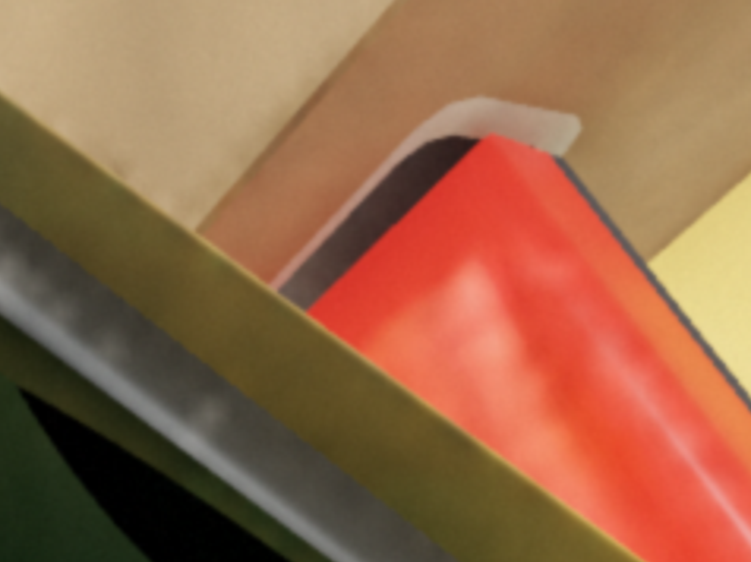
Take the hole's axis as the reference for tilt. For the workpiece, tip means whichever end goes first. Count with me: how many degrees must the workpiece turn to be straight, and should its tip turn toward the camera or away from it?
4 degrees, toward the camera.
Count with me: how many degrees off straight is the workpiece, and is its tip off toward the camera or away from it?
4 degrees, away from the camera.
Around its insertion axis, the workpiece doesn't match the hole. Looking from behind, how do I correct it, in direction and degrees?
Counter-clockwise by 3°
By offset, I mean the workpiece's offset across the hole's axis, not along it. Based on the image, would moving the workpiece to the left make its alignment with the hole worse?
No
